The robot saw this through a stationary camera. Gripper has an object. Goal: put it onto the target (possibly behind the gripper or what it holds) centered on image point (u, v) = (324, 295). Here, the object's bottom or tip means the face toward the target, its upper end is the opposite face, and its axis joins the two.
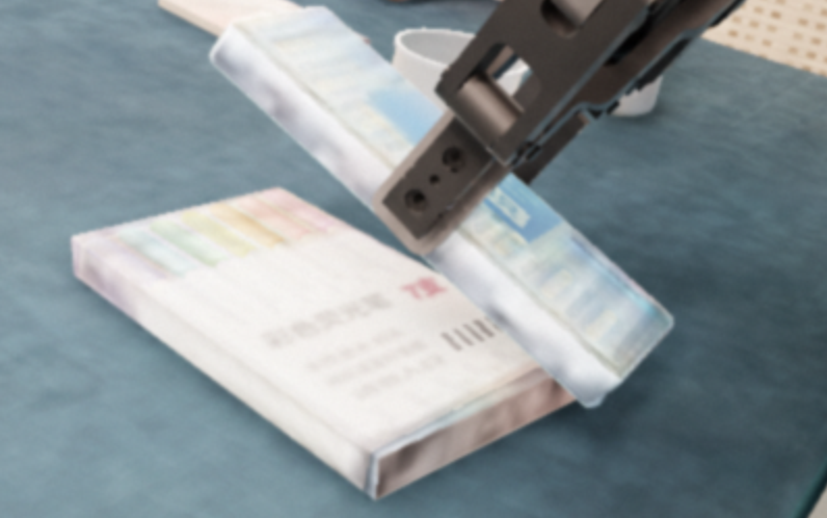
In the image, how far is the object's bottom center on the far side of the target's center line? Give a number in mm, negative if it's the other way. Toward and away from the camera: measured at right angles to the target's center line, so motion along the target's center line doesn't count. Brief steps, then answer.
Bottom at [434, 210], target at [324, 295]
Gap along the axis ≈ 31.7 mm
Pushed straight on, it lands at [414, 305]
Its miss has a component of 7.4 px farther from the camera
Scale that way ≈ 1.5 px/mm
Offset = 7.4 / 1.5 = 4.9 mm
=> 4.9
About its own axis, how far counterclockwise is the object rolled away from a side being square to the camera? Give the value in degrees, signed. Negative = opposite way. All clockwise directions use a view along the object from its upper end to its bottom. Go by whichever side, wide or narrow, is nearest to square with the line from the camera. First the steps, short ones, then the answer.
Across its bottom, its midline runs from [254, 46] to [622, 382]
Square to the camera, that would run from [232, 54] to [632, 363]
So it's rolled about 11° clockwise
=> -11
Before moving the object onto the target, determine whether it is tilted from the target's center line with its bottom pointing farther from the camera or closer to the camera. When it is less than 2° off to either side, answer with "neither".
farther
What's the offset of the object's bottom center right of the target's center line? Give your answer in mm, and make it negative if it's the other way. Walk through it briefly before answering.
Bottom at [434, 210], target at [324, 295]
Gap along the axis ≈ 31.7 mm
Pushed straight on, it lands at [414, 305]
Its miss has a component of 90.2 px right
Scale that way ≈ 3.29 px/mm
Offset = 90.2 / 3.29 = 27.4 mm
=> 27.4
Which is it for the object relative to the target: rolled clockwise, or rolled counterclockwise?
counterclockwise
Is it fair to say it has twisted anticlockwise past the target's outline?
Yes
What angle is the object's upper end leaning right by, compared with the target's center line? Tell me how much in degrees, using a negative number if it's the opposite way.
23
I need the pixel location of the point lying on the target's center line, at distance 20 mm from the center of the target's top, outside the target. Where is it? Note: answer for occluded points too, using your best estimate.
[334, 235]
